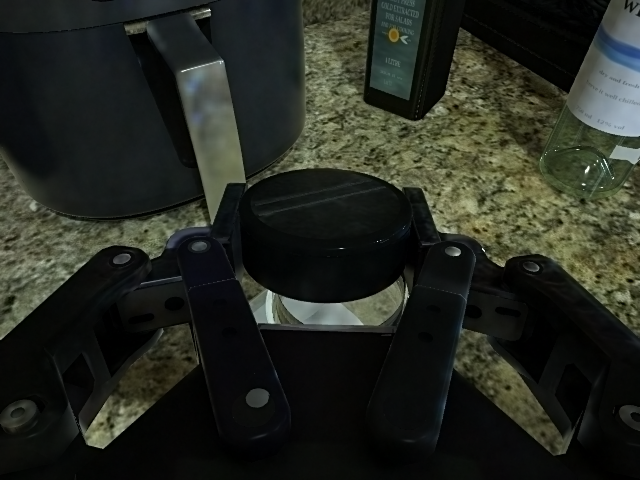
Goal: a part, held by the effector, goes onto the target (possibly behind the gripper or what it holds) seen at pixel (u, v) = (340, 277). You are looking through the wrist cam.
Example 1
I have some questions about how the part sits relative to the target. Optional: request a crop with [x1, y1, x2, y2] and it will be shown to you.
[160, 150, 440, 430]
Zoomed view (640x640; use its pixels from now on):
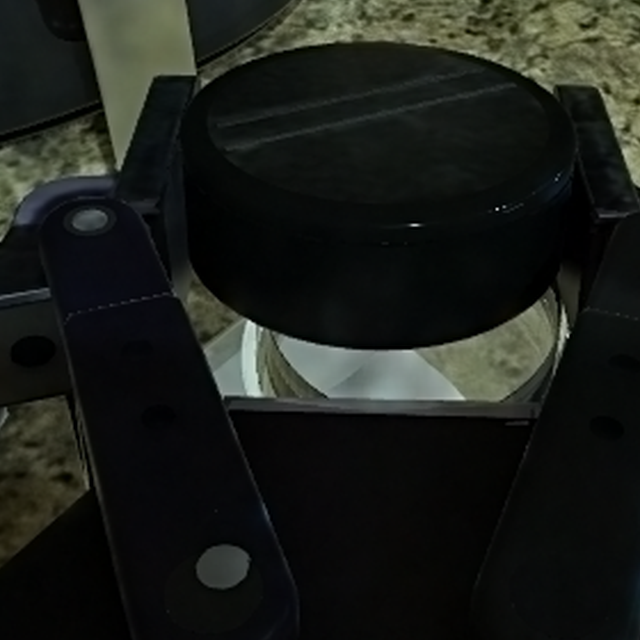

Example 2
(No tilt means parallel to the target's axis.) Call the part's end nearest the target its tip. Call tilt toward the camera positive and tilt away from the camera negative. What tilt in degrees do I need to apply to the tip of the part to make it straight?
-17°
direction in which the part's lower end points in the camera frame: [-0.02, 0.85, 0.52]

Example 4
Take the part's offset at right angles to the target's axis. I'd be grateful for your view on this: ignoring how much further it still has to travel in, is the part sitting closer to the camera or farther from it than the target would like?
farther

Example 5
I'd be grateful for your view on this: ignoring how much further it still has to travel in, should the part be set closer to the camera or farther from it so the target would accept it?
closer
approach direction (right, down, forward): [-0.01, 0.66, 0.75]
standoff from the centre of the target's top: 12.4 mm
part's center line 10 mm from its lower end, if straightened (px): (375,188)
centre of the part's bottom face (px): (374,234)
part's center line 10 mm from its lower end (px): (376,175)
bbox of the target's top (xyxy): [255, 174, 570, 429]
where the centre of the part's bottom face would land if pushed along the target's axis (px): (373,284)
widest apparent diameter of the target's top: 316 px
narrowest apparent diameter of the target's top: 253 px
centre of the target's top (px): (413,290)
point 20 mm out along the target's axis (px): (418,205)
